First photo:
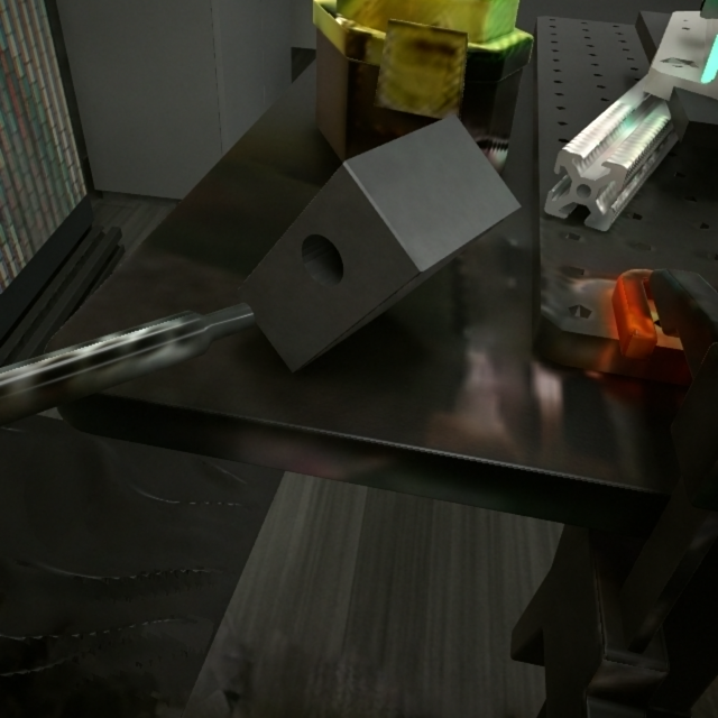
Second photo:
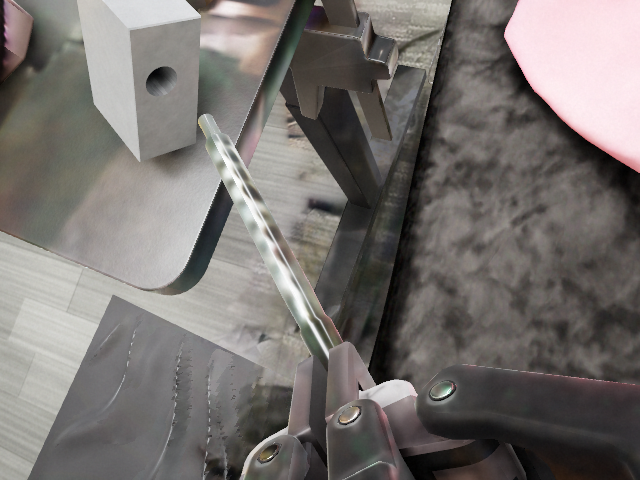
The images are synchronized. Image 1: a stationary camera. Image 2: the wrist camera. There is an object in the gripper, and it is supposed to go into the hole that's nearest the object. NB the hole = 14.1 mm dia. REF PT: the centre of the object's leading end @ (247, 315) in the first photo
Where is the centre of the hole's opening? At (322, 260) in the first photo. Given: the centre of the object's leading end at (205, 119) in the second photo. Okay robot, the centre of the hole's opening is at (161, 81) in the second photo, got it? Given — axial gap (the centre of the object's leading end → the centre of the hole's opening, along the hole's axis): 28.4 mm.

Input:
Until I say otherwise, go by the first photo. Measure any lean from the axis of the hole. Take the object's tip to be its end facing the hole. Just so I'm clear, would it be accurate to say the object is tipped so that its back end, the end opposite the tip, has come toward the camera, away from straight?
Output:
No

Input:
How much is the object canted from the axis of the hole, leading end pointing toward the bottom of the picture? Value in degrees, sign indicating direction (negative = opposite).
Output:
10

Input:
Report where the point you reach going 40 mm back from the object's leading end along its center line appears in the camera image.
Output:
(68, 374)

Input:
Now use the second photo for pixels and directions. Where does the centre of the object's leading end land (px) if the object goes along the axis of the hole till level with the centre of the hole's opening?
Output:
(167, 78)

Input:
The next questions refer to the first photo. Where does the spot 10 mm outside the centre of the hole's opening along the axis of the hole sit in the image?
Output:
(294, 276)

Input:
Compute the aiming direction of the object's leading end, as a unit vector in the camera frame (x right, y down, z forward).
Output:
[0.76, -0.32, 0.57]

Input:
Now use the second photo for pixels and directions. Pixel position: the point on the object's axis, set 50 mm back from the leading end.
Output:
(257, 217)

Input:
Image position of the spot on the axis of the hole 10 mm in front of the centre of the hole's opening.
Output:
(174, 95)

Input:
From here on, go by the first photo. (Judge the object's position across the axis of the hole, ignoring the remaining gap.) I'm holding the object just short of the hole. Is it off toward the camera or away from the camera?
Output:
It's off toward the camera.

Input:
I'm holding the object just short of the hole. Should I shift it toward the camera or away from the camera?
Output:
I should shift it away from the camera.

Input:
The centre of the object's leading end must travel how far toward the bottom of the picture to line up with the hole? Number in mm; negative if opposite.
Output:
-2.6

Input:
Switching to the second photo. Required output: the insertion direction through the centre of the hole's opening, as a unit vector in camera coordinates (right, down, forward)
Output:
[-0.63, -0.69, 0.34]

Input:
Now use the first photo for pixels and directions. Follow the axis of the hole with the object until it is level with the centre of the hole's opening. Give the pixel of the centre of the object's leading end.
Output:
(330, 268)
